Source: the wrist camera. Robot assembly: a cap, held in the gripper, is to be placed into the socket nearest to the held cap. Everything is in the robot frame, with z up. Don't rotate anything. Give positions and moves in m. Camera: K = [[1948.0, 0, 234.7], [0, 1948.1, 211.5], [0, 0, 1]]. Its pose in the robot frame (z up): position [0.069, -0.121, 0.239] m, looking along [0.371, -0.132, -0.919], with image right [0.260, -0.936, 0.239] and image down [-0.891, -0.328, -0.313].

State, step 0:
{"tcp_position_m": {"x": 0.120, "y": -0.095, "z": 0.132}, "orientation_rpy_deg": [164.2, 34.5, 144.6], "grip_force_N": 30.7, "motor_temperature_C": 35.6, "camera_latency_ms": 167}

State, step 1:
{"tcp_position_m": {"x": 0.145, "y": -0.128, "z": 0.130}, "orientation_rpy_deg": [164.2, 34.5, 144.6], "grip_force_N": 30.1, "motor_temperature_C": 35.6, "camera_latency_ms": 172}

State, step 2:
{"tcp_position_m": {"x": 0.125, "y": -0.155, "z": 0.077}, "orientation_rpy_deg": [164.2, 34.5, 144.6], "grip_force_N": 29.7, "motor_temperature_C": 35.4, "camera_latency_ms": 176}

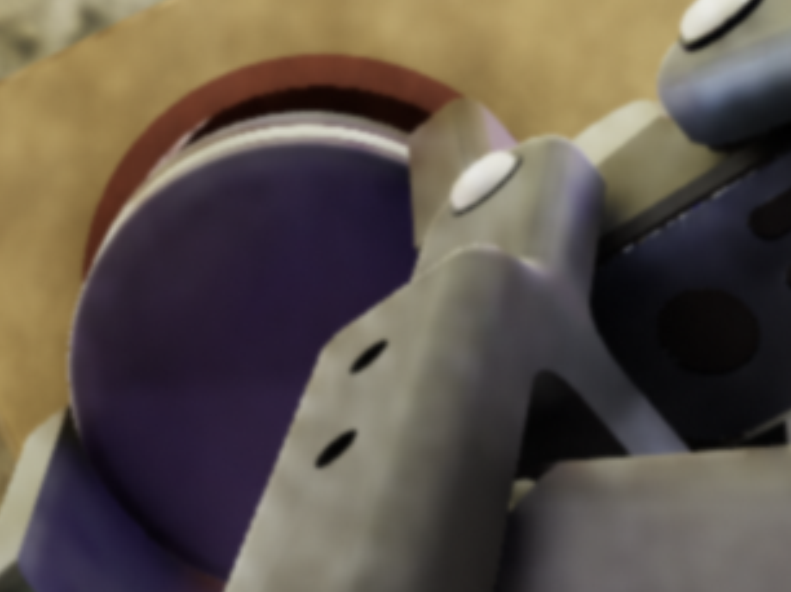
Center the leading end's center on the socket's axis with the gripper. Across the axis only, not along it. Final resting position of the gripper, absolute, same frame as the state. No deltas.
{"x": 0.125, "y": -0.155, "z": 0.077}
